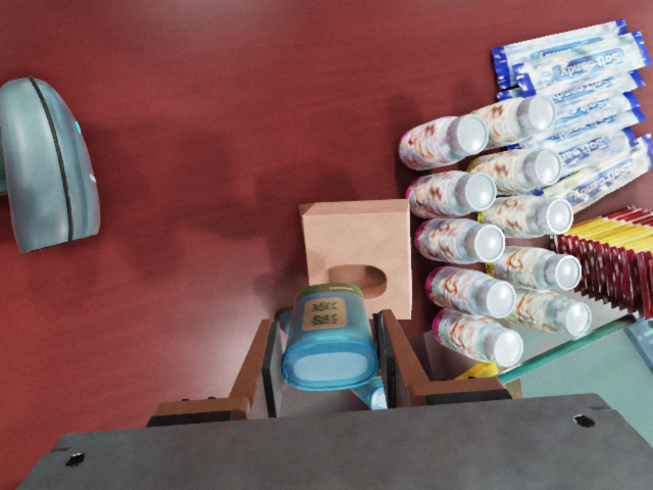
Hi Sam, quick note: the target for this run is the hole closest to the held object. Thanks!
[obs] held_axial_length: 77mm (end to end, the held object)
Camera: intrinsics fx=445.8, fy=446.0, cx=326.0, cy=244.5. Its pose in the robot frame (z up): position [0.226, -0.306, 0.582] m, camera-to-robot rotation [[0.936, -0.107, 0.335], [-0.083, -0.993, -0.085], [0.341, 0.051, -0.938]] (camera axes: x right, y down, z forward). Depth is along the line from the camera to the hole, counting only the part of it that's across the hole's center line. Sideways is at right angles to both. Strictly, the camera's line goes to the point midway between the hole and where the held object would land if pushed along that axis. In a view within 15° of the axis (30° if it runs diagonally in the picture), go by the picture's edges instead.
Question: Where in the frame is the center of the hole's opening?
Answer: [354, 282]

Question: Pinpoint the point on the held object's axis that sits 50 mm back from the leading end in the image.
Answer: [329, 338]

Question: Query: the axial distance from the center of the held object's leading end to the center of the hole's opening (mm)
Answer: 37.8 mm

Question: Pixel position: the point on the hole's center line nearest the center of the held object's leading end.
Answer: [344, 307]

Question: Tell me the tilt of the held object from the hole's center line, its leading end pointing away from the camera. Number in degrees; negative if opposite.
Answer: 8

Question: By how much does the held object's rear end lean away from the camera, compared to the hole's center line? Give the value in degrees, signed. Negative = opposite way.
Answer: -8

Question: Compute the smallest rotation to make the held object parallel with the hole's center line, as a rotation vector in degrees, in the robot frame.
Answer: [4, -12, 0]

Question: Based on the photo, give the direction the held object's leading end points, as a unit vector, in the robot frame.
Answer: [0.35, 0.14, -0.93]

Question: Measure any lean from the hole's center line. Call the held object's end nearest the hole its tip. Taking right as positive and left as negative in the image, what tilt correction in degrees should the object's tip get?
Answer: 9°

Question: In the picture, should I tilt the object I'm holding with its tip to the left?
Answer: No

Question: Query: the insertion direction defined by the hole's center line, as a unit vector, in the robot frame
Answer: [0.53, 0.20, -0.82]

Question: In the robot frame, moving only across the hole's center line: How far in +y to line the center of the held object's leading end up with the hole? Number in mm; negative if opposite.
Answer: -4.2

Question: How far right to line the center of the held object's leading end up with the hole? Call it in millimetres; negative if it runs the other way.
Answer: 9.6

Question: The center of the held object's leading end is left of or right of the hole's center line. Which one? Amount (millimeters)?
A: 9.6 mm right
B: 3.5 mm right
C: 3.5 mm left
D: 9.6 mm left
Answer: D

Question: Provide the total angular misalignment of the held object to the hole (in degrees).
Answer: 13°
